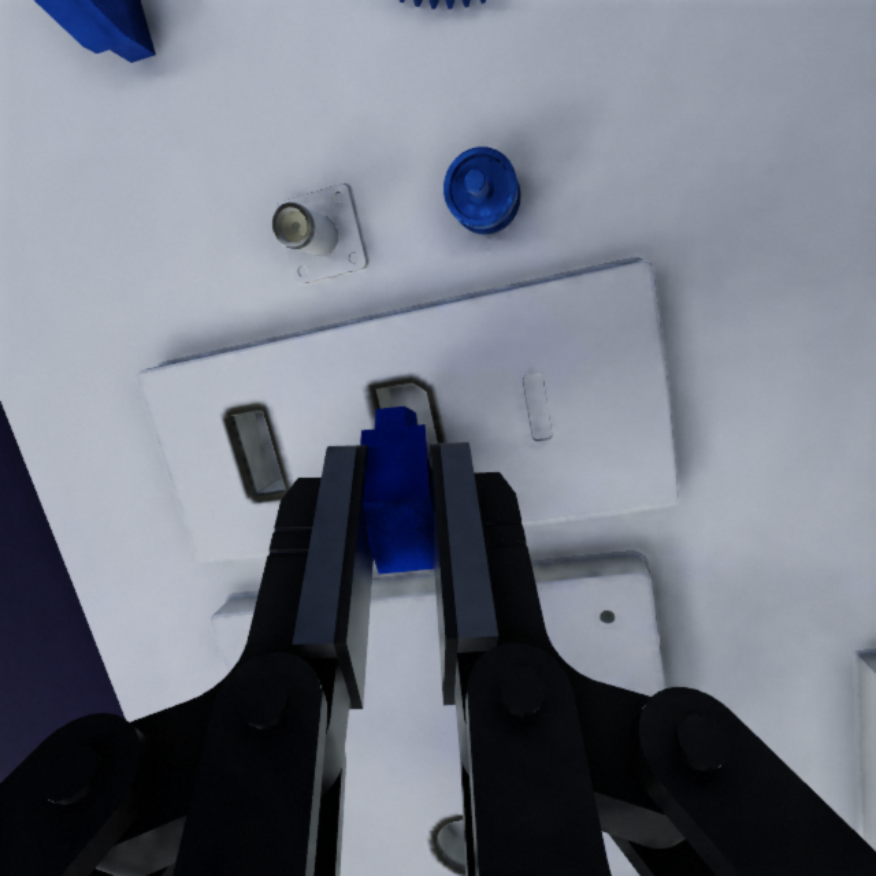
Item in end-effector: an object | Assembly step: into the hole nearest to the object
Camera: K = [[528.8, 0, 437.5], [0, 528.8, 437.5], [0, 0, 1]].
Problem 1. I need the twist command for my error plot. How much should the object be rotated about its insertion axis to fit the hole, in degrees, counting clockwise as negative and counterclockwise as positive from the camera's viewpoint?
8°
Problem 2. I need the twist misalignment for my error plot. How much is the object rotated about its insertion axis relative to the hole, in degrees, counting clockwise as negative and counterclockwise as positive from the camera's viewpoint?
-8°
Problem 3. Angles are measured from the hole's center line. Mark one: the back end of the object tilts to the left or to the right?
right
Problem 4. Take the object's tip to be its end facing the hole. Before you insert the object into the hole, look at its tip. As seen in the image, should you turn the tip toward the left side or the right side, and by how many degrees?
The right side, 12 degrees
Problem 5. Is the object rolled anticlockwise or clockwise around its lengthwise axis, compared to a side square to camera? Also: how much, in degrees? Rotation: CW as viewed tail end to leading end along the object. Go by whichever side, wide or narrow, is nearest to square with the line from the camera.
anticlockwise, 8°
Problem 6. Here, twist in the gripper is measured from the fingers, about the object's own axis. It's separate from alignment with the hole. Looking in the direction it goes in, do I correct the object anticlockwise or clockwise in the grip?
clockwise
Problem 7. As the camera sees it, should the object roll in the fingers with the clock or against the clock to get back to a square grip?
with the clock
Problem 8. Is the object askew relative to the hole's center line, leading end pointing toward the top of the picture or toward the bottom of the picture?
up
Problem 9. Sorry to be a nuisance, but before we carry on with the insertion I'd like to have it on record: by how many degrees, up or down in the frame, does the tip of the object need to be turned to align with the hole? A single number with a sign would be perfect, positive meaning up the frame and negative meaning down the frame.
-28°
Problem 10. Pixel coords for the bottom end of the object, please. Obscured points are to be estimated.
[401, 436]
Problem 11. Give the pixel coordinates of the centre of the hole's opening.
[408, 429]
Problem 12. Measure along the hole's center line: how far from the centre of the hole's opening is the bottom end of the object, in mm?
6.8 mm
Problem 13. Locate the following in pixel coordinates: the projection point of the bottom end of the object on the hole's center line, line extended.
[401, 436]
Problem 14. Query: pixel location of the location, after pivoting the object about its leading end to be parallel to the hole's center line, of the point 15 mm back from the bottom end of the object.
[382, 457]
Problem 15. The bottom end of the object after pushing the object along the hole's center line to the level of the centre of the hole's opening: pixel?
[408, 429]
